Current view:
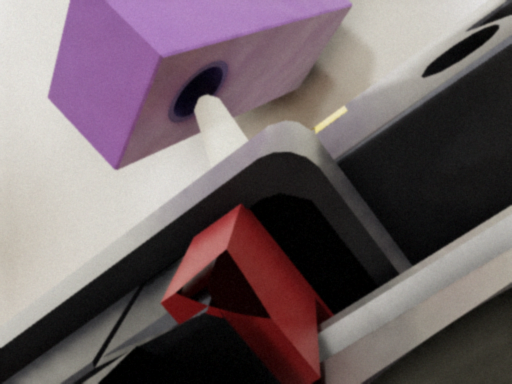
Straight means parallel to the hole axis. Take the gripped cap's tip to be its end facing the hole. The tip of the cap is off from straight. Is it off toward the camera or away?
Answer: away

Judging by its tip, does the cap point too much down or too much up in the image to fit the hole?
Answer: up

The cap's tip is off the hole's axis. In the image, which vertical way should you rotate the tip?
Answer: Down
